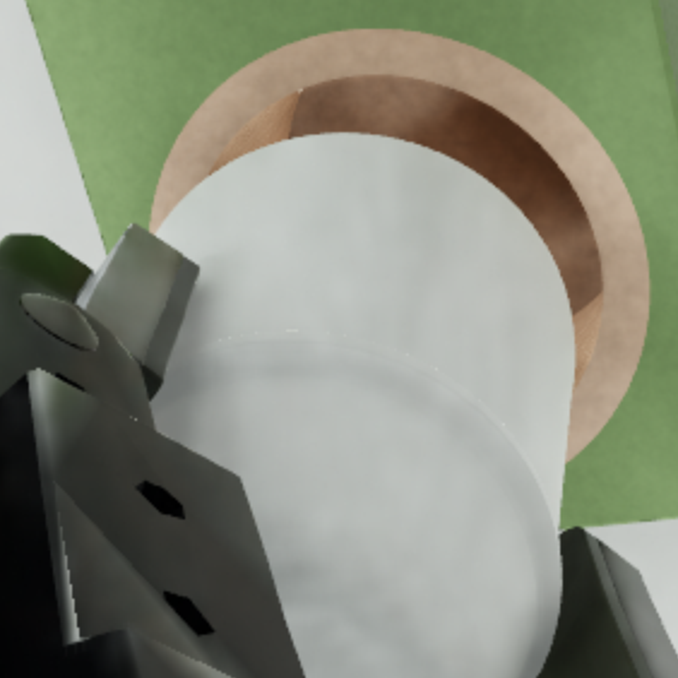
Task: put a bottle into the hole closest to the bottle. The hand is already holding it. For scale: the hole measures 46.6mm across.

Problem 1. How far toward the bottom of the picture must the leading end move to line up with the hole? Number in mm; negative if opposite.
-0.5
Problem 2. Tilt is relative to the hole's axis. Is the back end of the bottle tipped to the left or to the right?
right
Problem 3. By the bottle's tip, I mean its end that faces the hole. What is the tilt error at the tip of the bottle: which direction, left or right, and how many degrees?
Left, 11°
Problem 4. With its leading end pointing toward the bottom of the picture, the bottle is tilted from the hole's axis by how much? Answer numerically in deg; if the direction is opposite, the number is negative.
3
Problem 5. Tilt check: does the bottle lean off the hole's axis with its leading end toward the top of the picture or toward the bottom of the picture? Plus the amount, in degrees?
3° down
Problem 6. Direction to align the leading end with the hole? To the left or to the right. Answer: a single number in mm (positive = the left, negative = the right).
0.1
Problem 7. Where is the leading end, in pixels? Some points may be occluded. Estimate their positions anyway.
x=348, y=350
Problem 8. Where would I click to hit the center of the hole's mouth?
x=389, y=282
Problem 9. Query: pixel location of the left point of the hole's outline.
x=189, y=260
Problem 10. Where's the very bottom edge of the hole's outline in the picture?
x=385, y=470
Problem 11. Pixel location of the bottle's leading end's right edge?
x=573, y=361
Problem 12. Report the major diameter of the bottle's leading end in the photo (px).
447
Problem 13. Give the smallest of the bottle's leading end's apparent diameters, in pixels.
414
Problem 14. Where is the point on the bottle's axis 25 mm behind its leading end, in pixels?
x=326, y=451
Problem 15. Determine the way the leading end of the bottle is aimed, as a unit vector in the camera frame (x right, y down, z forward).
[0.10, -0.37, 0.92]
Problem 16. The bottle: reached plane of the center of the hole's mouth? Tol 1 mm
no
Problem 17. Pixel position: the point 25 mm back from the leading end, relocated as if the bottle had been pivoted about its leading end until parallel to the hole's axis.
x=273, y=460
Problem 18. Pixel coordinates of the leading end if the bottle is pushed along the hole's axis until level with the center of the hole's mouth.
x=390, y=287
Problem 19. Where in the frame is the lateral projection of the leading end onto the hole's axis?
x=347, y=345
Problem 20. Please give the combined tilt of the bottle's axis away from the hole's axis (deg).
11
